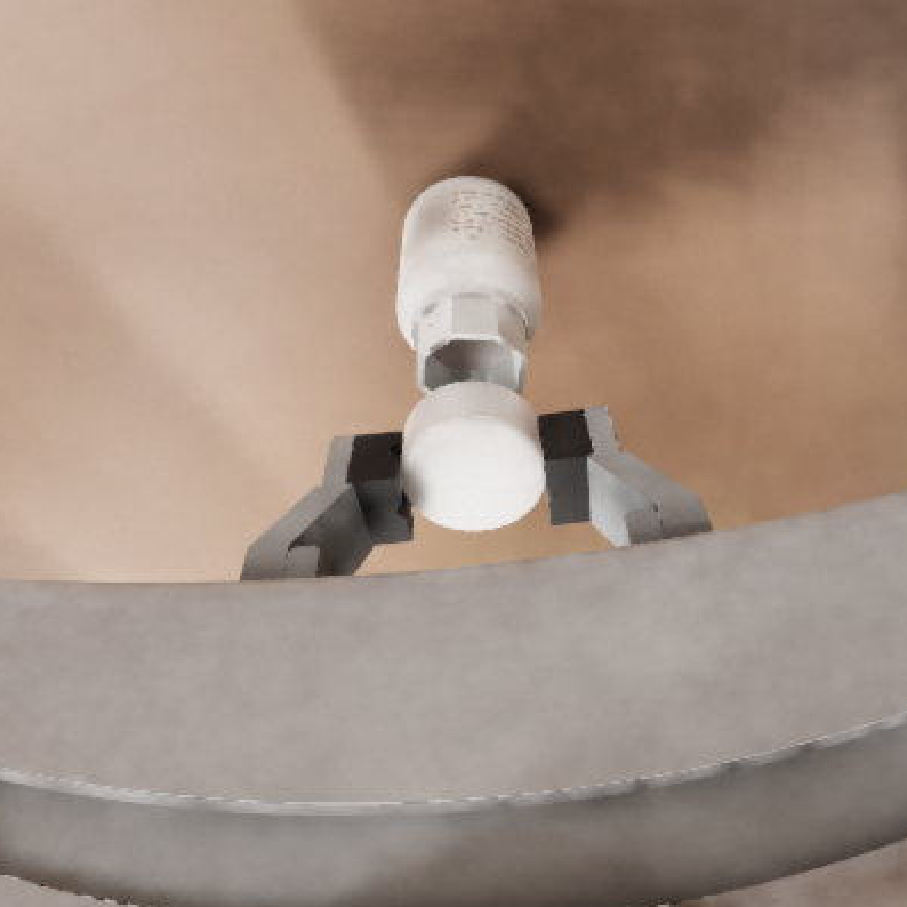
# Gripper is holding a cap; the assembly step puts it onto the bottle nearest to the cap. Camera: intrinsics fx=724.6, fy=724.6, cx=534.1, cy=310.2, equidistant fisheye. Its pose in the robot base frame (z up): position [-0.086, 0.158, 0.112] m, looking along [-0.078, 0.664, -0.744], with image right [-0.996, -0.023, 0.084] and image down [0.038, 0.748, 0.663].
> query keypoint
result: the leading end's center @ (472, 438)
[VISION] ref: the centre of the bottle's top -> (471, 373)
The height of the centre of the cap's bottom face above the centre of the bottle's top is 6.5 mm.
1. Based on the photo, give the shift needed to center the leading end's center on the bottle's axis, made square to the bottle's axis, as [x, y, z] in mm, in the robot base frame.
[-0.4, -13.3, 0.0]

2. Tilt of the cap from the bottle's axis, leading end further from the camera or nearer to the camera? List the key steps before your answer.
Leading end at (472, 438)
10 mm back along its center line: (473, 467)
If it were straight, that would be at (474, 476)
The difference has a component of 7.6 px nearer to the camera
At about 2.83 px/mm, that's 7.6 / 2.83 = 2.7 mm
Its tail end leans asin(2.7 / 10) = 16° that way, so its leading end points further from the camera
Answer: further

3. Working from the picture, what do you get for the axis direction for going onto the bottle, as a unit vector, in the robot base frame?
[0.00, 0.00, -1.00]

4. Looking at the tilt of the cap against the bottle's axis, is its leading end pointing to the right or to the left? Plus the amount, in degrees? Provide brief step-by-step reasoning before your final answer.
Leading end at (472, 438)
10 mm back along its center line: (473, 467)
If it were straight, that would be at (474, 476)
The difference has a component of 0.5 px to the left
At about 4.88 px/mm, that's 0.5 / 4.88 = 0.1 mm
Its tail end leans asin(0.1 / 10) = 1° that way, so its leading end points to the right
Answer: right, 1°

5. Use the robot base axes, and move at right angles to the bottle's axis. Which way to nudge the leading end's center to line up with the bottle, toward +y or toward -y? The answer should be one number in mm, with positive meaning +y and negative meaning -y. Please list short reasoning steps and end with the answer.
Move to the right ≈ 0.2 mm, along [-1.00, 0.02, 0.00]
Move further from the camera ≈ -13.3 mm, along [0.02, 1.00, 0.00]
y: 0.2 × 0.02 + -13.3 × 1.0 = -13.3 mm
Answer: -13.3

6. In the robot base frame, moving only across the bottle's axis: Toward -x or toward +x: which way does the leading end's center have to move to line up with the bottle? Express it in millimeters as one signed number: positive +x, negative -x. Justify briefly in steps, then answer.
Move to the right ≈ 0.2 mm, along [-1.00, 0.02, 0.00]
Move further from the camera ≈ -13.3 mm, along [0.02, 1.00, 0.00]
x: 0.2 × -1.0 + -13.3 × 0.02 = -0.5 mm
Answer: -0.5

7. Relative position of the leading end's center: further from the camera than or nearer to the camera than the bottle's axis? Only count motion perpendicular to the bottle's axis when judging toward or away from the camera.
further

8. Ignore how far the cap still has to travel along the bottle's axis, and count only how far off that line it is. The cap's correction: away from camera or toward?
Toward the camera.
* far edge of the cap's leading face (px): (474, 490)
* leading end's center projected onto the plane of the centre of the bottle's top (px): (472, 415)
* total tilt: 16°
